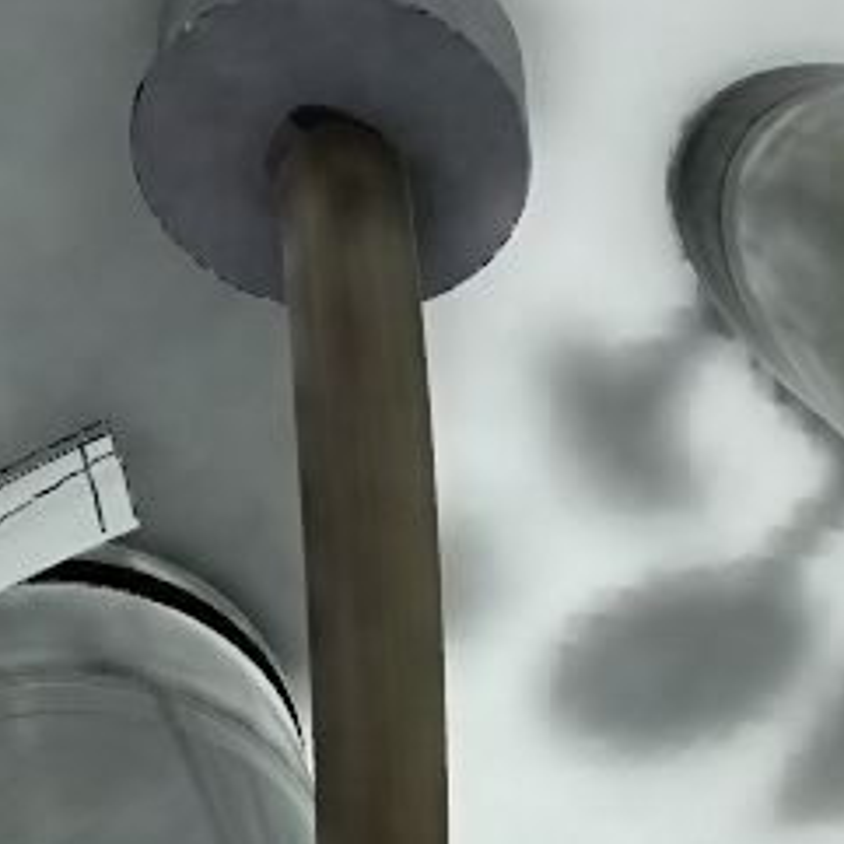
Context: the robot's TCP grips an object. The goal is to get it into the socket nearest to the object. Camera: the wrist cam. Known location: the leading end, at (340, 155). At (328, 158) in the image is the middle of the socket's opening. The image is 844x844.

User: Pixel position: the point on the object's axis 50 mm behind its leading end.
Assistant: (357, 366)
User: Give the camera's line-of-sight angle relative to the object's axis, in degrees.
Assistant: 42°
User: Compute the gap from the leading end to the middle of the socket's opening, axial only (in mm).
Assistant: 3.3 mm
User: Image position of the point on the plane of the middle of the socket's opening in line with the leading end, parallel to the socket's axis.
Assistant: (342, 148)
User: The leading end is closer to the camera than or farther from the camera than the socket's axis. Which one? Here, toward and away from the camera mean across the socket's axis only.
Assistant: Closer
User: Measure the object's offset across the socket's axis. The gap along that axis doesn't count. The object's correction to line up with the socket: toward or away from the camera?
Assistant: Away
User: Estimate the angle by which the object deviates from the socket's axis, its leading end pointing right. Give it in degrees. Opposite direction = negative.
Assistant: -11
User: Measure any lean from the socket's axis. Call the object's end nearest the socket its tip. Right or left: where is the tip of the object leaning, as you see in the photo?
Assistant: left
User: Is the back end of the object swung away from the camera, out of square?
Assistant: Yes
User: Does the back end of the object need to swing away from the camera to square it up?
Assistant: No
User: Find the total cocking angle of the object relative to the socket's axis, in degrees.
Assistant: 21°
